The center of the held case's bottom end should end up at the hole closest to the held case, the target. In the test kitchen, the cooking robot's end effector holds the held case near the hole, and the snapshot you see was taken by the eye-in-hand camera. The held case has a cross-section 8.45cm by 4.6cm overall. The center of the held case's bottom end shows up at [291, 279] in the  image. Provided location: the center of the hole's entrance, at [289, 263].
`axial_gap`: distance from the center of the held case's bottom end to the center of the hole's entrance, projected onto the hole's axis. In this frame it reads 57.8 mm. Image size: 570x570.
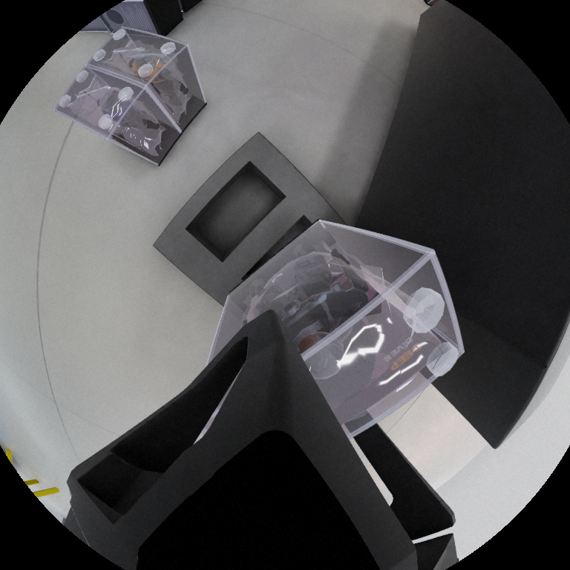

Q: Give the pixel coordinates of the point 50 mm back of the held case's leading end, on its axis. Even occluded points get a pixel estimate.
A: [304, 308]
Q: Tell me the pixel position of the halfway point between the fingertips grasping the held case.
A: [299, 359]
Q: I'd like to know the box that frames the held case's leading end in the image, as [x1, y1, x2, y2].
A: [228, 219, 352, 332]
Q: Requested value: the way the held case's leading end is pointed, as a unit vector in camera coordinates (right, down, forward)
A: [-0.11, -0.33, 0.94]
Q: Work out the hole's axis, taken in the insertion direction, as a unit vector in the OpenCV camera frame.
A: [-0.18, -0.31, 0.93]
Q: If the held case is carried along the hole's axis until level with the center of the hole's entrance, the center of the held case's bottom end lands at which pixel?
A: [279, 262]
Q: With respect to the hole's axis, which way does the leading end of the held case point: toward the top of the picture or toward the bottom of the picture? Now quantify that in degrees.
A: Up, 1°
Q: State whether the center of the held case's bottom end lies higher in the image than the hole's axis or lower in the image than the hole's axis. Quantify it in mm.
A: Higher, 1.3 mm
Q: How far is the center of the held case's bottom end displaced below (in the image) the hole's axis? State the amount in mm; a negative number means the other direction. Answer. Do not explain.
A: -1.3
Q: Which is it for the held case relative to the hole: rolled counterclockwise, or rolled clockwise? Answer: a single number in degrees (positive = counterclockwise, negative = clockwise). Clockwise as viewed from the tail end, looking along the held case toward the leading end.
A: -6
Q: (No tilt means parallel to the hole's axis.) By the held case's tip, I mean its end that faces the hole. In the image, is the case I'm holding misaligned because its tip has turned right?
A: Yes
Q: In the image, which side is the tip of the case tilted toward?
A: Right
